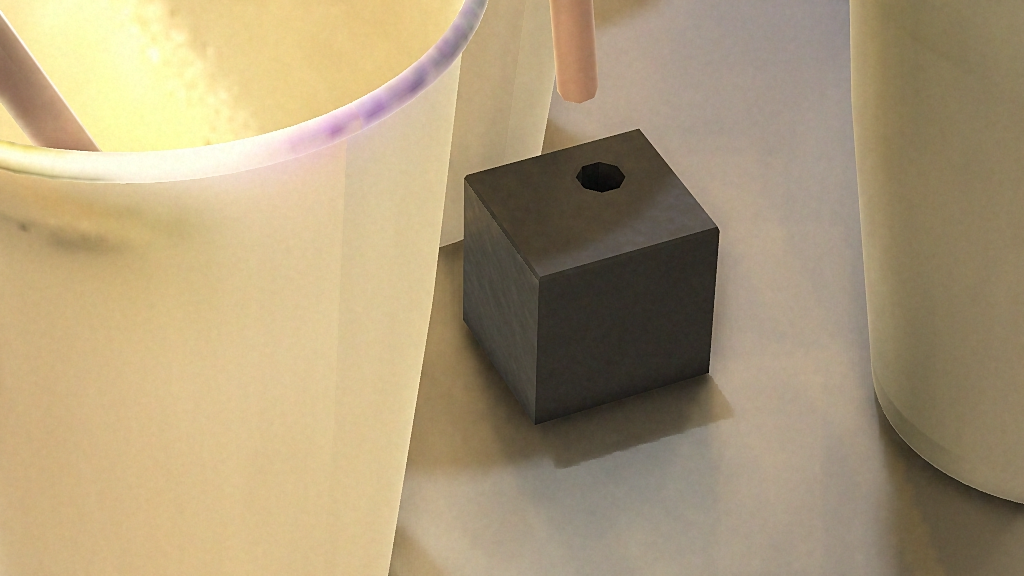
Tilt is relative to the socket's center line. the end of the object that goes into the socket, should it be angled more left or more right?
left
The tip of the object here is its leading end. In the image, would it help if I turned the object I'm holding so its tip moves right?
No
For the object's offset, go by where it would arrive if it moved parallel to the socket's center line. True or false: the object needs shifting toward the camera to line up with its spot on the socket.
False
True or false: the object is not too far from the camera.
True
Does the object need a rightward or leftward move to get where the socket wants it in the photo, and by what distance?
Rightward, 3.6 mm
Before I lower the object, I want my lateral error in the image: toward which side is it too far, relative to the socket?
The left.
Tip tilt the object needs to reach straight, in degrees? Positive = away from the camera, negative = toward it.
-8°
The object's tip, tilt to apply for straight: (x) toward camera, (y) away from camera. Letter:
x
